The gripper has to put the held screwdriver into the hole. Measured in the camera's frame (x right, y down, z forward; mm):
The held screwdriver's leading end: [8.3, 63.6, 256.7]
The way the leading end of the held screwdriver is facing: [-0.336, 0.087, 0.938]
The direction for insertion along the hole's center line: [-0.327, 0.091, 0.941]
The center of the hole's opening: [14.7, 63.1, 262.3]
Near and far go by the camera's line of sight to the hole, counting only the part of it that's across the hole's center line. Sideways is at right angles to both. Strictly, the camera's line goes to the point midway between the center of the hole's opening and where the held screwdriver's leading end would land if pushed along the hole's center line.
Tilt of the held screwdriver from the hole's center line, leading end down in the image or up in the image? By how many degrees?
0 degrees

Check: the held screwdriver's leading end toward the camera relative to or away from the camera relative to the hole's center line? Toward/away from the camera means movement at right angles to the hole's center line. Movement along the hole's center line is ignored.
toward

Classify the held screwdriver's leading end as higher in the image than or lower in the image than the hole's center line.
lower

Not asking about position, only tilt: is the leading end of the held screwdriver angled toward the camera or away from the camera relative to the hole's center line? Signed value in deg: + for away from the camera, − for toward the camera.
-1
